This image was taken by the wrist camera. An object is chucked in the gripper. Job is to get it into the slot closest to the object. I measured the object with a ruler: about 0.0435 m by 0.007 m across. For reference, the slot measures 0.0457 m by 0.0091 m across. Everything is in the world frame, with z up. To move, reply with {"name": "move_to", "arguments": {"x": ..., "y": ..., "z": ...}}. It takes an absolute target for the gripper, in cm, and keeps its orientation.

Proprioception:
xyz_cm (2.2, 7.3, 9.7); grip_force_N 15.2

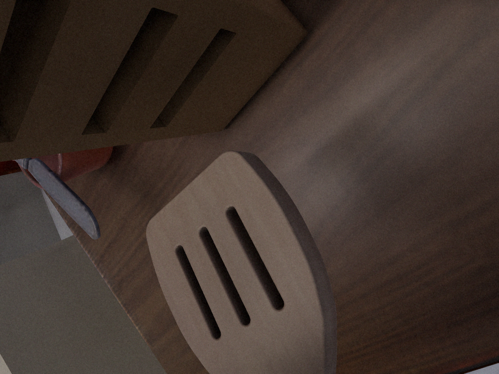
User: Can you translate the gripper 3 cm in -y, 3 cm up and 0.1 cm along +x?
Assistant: {"name": "move_to", "arguments": {"x": 2.3, "y": 4.3, "z": 12.7}}
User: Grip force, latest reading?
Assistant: 15.2 N
